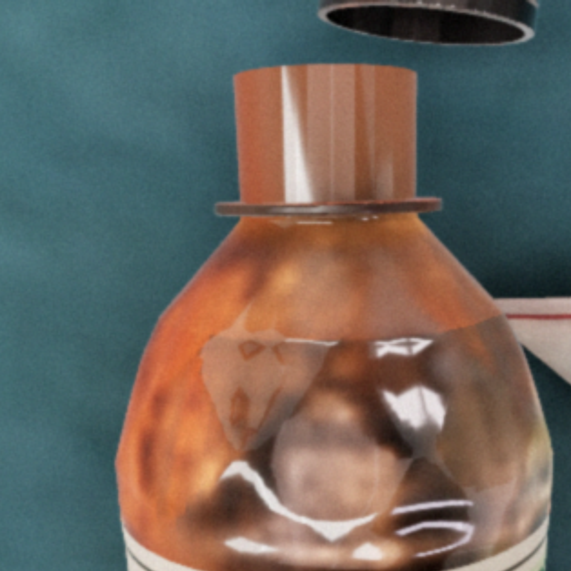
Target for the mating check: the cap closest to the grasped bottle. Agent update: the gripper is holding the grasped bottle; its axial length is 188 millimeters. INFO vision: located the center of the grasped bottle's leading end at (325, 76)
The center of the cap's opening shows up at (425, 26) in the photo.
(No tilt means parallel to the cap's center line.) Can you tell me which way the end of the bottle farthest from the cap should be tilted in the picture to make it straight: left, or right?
Left
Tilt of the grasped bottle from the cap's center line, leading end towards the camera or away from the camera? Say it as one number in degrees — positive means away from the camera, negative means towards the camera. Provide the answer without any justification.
0.7
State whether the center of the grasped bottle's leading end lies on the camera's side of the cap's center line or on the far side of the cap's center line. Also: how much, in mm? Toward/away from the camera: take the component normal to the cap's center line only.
Camera's side, 3 mm
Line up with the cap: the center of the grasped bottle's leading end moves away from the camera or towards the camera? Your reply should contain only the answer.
Away
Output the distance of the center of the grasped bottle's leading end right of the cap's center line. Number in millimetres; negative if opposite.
-13
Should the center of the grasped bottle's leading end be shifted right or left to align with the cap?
Right
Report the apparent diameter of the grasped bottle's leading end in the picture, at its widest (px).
182 px
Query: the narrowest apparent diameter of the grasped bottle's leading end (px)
22 px
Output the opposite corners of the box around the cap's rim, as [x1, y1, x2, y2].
[327, 5, 525, 44]
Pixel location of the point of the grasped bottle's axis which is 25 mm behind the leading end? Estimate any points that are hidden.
(330, 261)
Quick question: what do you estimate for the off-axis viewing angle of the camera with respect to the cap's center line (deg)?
81.3°
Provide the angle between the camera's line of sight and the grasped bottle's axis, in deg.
83.6°
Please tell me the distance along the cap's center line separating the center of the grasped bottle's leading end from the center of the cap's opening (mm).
8 mm
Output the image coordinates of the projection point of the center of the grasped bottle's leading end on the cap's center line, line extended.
(418, 87)
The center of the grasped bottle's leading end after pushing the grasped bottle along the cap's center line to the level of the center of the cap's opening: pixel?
(330, 13)
